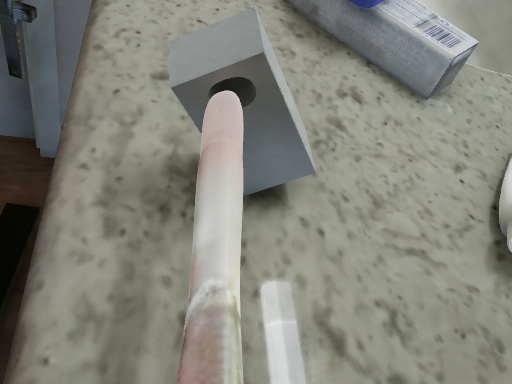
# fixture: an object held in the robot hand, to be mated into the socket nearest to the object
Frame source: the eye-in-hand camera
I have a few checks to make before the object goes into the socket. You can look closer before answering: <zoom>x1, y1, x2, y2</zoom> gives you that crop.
<zoom>170, 20, 320, 170</zoom>
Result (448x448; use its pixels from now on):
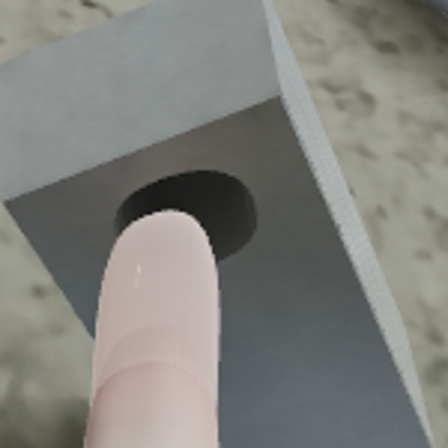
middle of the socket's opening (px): (186, 222)
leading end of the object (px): (163, 229)
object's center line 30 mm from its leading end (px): (152, 425)
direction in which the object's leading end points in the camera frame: [-0.01, -0.72, 0.69]
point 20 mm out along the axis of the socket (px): (202, 357)
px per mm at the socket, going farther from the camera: 7.6
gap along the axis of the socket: 0.7 mm
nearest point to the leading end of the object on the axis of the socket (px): (187, 227)
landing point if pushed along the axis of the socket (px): (162, 225)
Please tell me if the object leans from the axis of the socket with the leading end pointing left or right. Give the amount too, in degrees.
right, 5 deg
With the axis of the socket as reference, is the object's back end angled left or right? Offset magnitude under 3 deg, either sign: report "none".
left
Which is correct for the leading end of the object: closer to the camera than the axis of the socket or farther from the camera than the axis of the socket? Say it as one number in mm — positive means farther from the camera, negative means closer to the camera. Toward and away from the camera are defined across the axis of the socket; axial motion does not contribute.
0.0
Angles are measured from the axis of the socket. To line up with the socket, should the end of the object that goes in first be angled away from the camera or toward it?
toward
